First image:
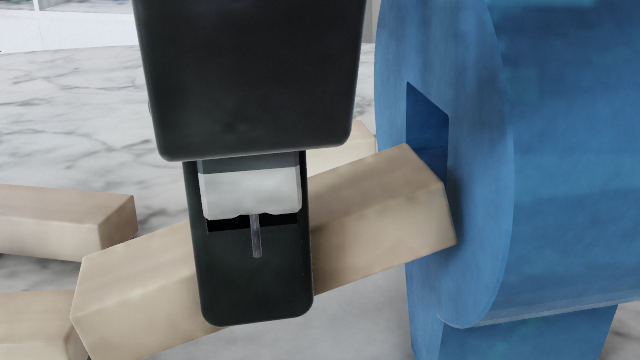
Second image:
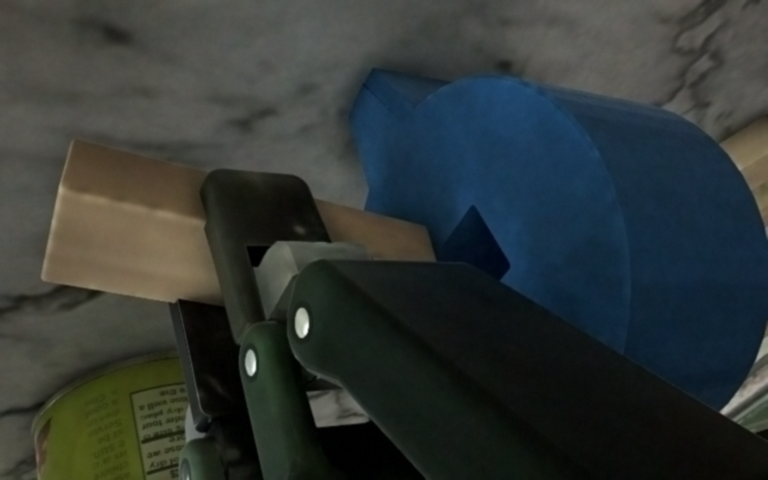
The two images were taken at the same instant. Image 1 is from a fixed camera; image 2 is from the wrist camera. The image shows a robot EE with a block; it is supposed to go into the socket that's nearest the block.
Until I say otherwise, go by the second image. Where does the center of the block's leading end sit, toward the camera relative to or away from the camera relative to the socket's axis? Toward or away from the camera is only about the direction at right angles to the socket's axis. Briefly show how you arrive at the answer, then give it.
The second image: leading end at (409,283), socket at (458,276)
The first image: leading end at (431,190), socket at (425,134)
Let g be the gap along the axis, d the offset away from the second image's camera, and s the offset downward in the second image
s ≈ 1.4 mm
In the second image it looks 11.5 mm out along the axis: 0.77 g + 0.64 d = 11.5
In the first image it looks -0.2 mm out along the axis: 0.95 g - 0.16 d - 0.27 s = -0.2
Solving: g = 2.7 mm, d = 14.8 mm
So: away

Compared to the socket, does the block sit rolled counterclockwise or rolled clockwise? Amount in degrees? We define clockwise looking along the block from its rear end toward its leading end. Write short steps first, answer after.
Across its leading end, its midline runs from (386,316) to (434,247)
Matched to the socket, that would run from (386,315) to (434,248)
So it's rolled about 2° counterclockwise
So: counterclockwise, 2 degrees

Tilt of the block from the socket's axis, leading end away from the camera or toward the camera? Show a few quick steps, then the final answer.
If it were straight, the block would be seen about 54° from end-on
It's seen about 63° from end-on
Its rear end leans 63 - 54 = 9° away from the camera, so its leading end points toward the camera
So: toward

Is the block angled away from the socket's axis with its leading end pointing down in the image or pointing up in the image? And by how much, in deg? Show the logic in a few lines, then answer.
Leading end at (409,283)
50 mm back along its center line: (193,238)
If it were straight, that would be at (197,289)
The difference has a component of 52.0 px up in the image
At about 5.08 px/mm, that's 52.0 / 5.08 = 10.2 mm
Its rear end leans asin(10.2 / 50) = 12° that way, so its leading end points down in the image
So: down, 12 degrees

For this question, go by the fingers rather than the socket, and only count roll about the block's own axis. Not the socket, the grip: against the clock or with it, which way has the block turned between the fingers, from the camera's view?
against

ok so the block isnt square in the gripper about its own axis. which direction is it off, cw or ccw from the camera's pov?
ccw
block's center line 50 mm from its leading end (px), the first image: (207,270)
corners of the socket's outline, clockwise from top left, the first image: (406,80), (449,116), (446,194), (405,149)
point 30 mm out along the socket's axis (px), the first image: (293,148)
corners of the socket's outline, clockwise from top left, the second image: (473,203), (511,266), (445,346), (414,284)
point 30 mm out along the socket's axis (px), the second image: (338,278)
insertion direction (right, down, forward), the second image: [0.83, 0.01, 0.55]
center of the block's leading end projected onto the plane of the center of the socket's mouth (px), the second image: (418,283)
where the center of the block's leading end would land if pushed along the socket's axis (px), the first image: (443,188)
